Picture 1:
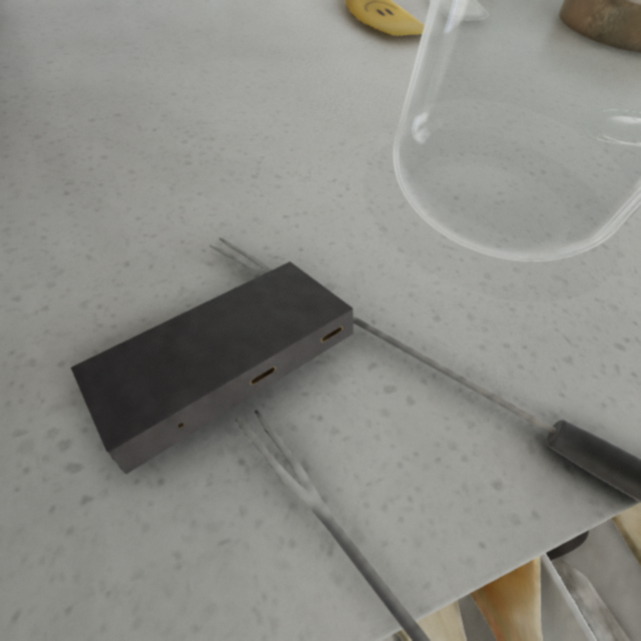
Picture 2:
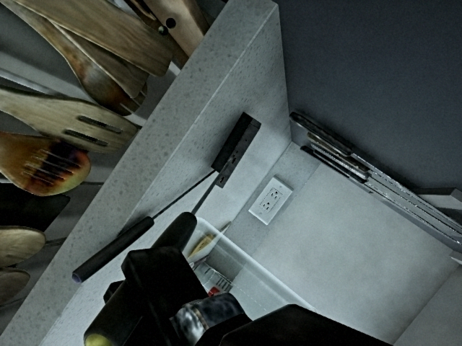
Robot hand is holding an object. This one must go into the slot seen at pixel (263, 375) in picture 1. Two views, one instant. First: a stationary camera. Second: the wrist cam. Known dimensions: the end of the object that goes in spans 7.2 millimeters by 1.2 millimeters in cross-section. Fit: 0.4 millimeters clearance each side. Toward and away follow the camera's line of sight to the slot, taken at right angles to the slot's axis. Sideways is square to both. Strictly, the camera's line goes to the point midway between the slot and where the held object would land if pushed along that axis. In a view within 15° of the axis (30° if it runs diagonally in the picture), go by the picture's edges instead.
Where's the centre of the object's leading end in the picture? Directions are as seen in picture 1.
[246, 415]

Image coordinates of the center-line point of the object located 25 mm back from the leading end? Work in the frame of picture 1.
[301, 486]

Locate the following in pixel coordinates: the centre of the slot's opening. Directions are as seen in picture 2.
[233, 160]

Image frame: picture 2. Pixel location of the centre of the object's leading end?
[235, 153]

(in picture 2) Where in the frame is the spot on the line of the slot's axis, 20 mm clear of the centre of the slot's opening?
[230, 166]

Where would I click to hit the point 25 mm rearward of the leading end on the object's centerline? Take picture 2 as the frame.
[230, 159]

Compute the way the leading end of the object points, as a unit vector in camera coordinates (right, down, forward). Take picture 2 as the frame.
[0.18, -0.30, 0.94]

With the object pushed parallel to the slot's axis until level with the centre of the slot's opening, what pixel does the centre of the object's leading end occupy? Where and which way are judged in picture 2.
[236, 151]

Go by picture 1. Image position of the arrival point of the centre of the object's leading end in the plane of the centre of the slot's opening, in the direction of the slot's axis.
[234, 400]

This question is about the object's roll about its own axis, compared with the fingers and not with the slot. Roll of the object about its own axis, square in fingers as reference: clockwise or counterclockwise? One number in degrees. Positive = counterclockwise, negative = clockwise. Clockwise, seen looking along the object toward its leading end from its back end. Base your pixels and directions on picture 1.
-16

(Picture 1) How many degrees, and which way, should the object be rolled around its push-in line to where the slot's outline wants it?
17° counterclockwise.

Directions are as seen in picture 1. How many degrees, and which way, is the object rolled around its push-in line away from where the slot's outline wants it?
17° clockwise.

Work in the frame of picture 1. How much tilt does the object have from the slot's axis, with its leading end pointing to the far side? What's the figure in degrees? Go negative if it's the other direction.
-2

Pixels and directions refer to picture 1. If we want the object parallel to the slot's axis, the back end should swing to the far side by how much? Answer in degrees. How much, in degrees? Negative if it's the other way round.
-2

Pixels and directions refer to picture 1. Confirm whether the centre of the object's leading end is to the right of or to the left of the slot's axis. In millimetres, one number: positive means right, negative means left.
-10.2

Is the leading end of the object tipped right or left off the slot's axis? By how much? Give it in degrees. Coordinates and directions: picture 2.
2° right
